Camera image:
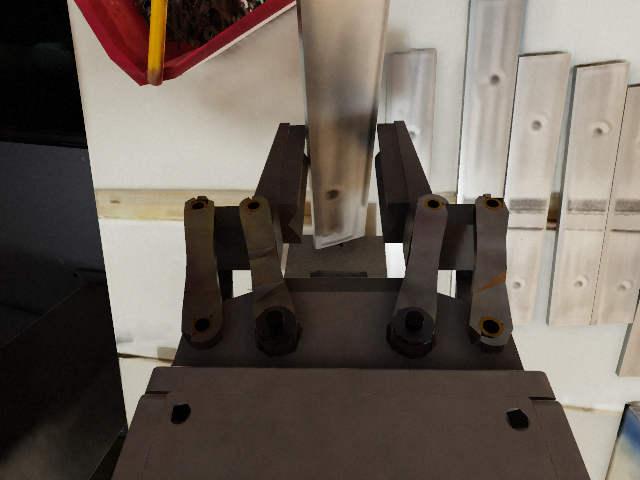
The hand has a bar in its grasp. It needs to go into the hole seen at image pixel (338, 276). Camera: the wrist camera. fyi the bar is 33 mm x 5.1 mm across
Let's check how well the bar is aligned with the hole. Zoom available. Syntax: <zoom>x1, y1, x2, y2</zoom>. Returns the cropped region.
<zoom>160, 30, 440, 310</zoom>
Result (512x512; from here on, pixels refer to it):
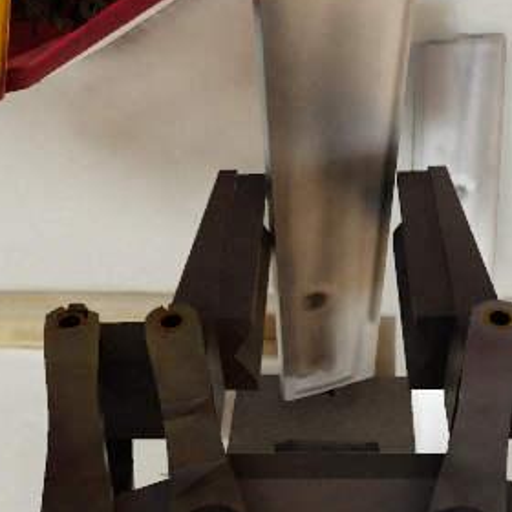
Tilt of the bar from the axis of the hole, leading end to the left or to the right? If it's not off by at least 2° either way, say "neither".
neither
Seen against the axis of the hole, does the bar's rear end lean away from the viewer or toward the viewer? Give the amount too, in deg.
9° toward
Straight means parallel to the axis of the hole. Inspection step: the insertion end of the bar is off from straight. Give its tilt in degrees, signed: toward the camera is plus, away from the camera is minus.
-9°
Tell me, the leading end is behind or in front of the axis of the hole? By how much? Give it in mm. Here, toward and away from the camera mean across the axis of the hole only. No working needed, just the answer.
18.9 mm behind
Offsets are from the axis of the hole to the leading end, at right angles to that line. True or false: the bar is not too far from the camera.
False
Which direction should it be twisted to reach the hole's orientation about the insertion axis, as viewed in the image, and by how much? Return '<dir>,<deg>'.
clockwise,21
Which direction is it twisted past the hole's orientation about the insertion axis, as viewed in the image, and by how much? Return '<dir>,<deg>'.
counterclockwise,21
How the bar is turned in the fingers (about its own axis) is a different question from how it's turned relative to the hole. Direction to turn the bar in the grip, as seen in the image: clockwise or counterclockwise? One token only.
clockwise
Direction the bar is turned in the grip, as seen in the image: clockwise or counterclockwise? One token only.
counterclockwise
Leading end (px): (327, 383)
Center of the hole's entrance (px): (326, 449)
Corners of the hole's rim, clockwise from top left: (275, 439), (379, 441), (379, 460), (273, 457)
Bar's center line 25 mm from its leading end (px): (328, 339)
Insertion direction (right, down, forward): [0.04, 0.70, 0.72]
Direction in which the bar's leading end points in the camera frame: [0.03, 0.58, 0.82]
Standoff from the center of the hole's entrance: 13.2 mm
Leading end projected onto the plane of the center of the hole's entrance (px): (328, 409)
